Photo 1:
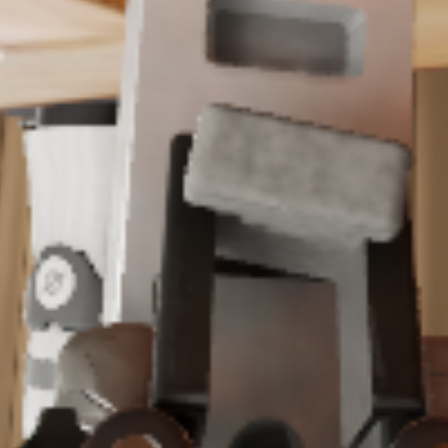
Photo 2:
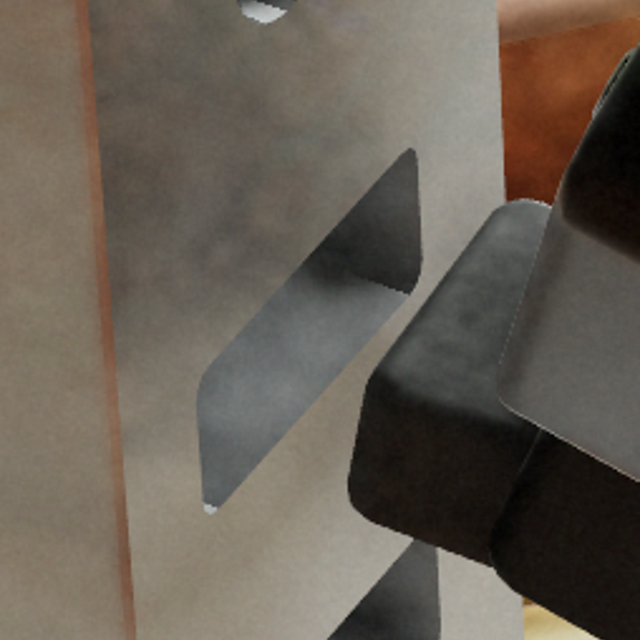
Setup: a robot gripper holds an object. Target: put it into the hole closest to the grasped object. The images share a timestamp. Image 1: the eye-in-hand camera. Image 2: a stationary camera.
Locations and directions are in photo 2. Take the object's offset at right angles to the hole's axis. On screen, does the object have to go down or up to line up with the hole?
Down

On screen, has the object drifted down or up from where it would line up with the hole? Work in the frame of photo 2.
Up

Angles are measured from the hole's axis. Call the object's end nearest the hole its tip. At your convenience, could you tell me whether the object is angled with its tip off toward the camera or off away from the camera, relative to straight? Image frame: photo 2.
Toward

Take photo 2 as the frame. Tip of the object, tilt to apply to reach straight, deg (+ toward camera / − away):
-11°

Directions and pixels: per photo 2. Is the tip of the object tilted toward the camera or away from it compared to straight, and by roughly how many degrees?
Toward the camera, 11°

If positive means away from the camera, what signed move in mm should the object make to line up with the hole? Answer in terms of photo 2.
-2.3 mm

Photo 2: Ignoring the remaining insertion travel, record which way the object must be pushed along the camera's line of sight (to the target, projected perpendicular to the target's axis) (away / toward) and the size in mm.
Toward, 2.3 mm

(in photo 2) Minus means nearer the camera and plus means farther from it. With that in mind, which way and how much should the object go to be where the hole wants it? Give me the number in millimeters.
-2.3 mm
